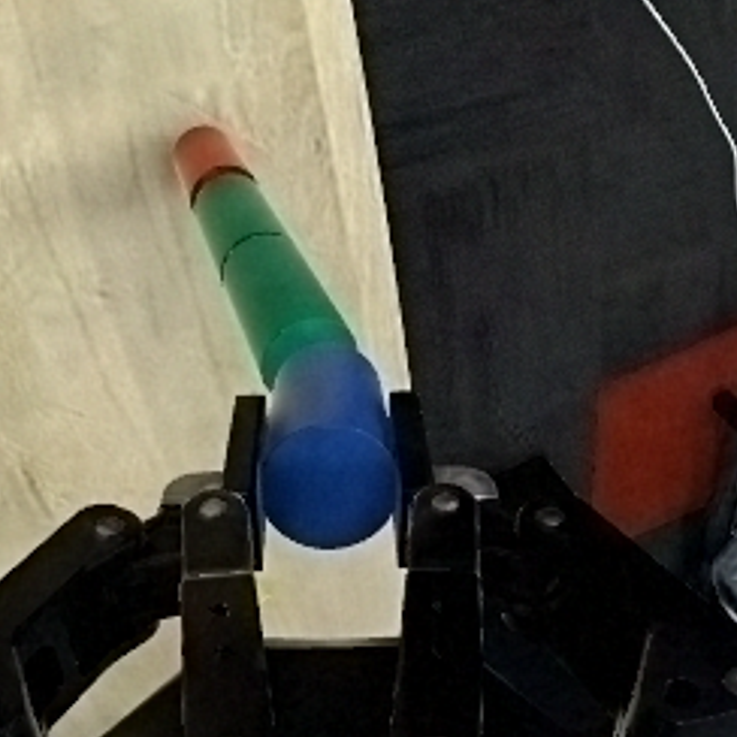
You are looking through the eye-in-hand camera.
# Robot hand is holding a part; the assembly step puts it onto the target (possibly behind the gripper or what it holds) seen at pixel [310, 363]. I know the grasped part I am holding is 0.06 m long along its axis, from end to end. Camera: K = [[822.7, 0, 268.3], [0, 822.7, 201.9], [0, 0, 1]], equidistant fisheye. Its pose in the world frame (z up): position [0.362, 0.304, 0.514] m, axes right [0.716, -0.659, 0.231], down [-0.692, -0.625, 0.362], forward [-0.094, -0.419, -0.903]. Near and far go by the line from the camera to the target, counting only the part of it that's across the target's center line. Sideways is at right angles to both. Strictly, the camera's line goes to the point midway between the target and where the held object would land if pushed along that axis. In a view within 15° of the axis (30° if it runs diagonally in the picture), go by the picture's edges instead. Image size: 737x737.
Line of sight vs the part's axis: 20°
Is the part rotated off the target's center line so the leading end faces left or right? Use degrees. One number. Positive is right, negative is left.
9
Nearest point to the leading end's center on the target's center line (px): (325, 392)
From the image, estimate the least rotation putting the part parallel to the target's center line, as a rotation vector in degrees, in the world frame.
[23, 2, 0]
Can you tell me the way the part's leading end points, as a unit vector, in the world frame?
[0.03, -0.38, -0.92]
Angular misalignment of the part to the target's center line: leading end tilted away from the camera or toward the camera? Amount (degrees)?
Away, 21°
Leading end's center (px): (327, 393)
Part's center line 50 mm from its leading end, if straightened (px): (391, 514)
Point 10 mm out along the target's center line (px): (320, 382)
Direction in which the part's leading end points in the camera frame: [0.06, -0.11, 0.99]
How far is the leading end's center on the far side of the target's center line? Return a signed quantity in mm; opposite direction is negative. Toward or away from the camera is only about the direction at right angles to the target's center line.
0.4
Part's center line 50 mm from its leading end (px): (328, 470)
